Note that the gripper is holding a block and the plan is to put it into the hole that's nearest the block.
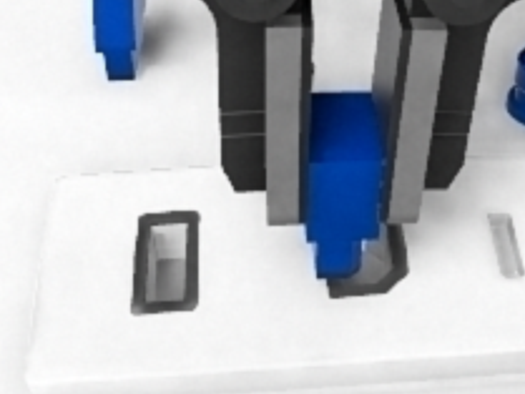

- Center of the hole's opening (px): (363, 246)
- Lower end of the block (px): (334, 247)
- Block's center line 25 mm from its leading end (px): (341, 131)
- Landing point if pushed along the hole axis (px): (334, 266)
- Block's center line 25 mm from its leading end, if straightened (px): (337, 144)

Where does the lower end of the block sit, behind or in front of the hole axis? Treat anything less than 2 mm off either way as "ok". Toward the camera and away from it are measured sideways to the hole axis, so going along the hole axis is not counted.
In front

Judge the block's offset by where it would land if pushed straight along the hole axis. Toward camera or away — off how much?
5.0 mm toward the camera.

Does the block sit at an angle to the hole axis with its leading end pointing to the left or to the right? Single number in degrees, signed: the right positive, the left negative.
-1

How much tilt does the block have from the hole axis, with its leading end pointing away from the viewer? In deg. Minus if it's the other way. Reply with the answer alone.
-8

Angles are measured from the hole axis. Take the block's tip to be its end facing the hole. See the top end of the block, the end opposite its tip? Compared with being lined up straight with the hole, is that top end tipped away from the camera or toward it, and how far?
Away from the camera, 8 degrees.
